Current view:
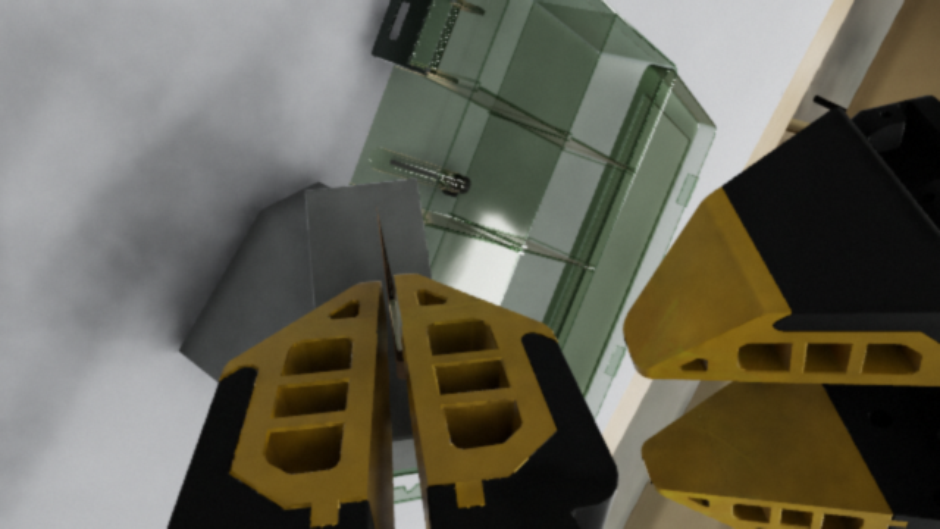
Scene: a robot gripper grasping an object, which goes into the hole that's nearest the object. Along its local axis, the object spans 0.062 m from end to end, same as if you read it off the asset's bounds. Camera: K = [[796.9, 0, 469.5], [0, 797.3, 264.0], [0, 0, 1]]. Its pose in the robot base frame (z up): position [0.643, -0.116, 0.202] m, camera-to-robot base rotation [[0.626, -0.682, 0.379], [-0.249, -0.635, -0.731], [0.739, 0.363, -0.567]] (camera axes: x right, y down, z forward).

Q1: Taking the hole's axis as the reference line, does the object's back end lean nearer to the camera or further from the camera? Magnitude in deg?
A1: Nearer, 14 deg

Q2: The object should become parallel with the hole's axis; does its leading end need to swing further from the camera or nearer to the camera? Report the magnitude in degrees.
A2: Nearer, 14 deg

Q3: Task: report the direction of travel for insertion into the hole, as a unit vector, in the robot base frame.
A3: [0.00, -0.93, -0.37]

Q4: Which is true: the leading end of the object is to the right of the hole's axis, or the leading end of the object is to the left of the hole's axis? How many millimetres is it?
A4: Left, 1 mm

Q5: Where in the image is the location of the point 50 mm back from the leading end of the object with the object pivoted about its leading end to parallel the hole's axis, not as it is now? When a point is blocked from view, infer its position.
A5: (376,153)

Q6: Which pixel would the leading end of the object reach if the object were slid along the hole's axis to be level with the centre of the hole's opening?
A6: (391,286)

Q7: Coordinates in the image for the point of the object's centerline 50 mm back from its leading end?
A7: (380,210)

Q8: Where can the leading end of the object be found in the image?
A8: (389,272)

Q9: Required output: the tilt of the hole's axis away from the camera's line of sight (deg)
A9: 26 deg

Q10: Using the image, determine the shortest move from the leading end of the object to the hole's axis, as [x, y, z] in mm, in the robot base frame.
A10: [0.5, -0.1, 0.3]

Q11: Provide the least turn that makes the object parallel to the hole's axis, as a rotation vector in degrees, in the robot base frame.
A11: [-10, 4, -9]

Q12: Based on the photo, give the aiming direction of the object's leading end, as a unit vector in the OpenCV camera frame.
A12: [-0.07, 0.24, 0.97]

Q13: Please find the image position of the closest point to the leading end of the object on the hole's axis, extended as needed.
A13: (391,271)

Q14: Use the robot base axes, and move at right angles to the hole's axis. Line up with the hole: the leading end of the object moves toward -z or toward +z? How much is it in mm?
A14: 0 mm

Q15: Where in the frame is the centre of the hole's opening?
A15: (393,285)

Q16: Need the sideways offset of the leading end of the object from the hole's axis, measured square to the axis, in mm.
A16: 1 mm
